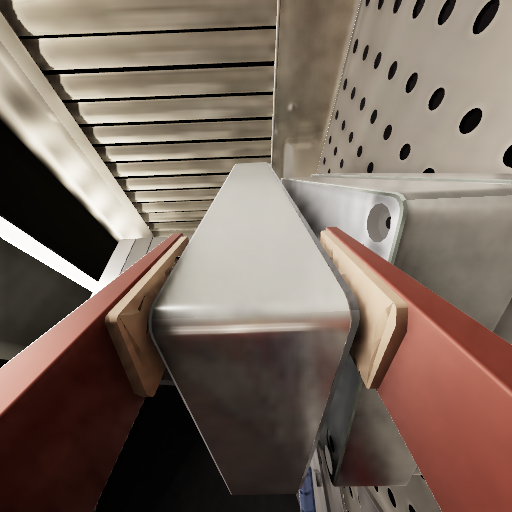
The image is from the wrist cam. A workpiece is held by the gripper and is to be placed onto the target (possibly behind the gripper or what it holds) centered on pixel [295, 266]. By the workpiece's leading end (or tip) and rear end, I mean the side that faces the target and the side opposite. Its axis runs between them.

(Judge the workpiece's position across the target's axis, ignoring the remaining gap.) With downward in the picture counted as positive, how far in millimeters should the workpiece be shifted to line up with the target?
-2.6 mm
